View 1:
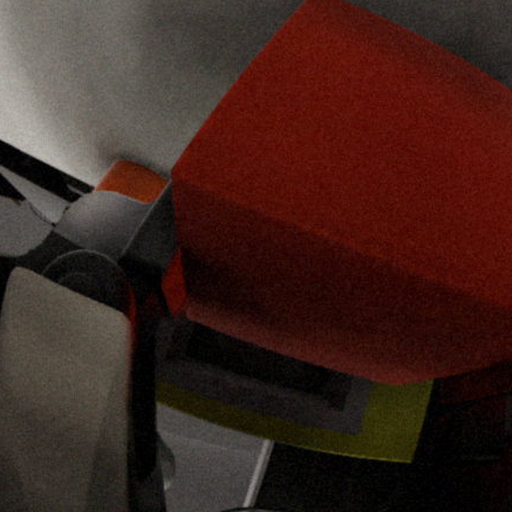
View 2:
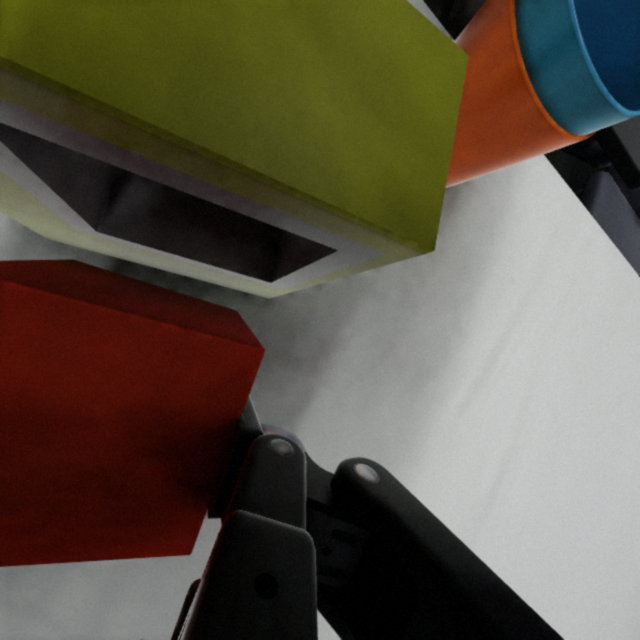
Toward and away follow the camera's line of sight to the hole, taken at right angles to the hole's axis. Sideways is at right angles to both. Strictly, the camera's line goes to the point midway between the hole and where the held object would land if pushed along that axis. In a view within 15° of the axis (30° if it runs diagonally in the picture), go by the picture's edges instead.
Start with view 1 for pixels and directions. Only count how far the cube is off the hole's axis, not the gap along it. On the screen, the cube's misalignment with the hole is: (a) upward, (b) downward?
(a) upward
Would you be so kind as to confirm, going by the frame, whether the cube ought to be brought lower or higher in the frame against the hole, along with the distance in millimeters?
Lower, 9 mm
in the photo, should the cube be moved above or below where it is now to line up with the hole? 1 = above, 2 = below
2
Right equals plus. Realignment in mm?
-10 mm
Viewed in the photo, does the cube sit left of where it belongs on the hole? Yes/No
No
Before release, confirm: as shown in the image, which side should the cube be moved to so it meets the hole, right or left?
Left
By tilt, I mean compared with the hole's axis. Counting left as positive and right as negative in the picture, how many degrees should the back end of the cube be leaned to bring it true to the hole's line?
7°
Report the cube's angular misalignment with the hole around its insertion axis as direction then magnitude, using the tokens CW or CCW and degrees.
CW 2
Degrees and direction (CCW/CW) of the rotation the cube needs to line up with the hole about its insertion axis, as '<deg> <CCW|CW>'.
2 CCW
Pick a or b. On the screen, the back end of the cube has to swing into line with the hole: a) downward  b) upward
a
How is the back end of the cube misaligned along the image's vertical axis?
Tilted up
